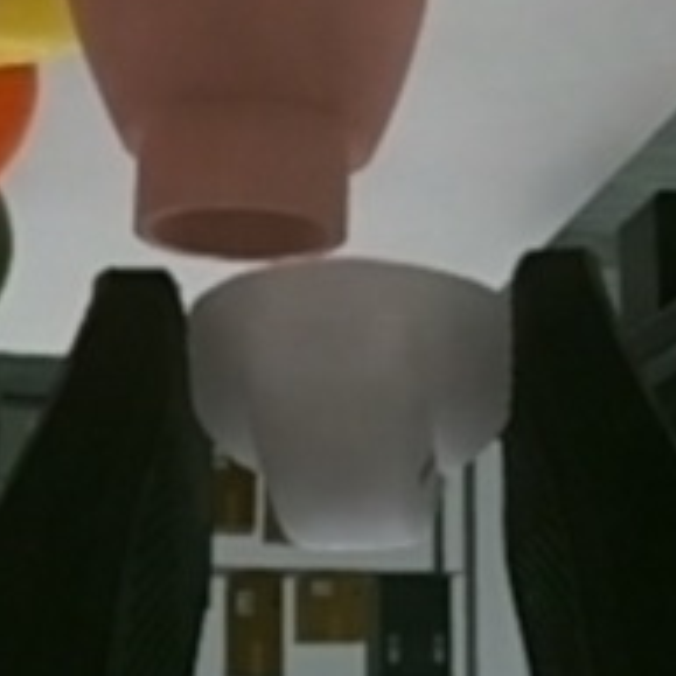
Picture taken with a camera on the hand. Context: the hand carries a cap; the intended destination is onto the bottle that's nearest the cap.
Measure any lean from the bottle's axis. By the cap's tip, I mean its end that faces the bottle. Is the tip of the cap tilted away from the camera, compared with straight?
Yes
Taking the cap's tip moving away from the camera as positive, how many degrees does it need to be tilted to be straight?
-9°
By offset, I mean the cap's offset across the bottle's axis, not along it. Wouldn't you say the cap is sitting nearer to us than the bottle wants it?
Yes
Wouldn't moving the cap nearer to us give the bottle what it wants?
No
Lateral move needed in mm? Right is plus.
-10 mm
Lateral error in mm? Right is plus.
10 mm
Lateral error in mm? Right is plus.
10 mm
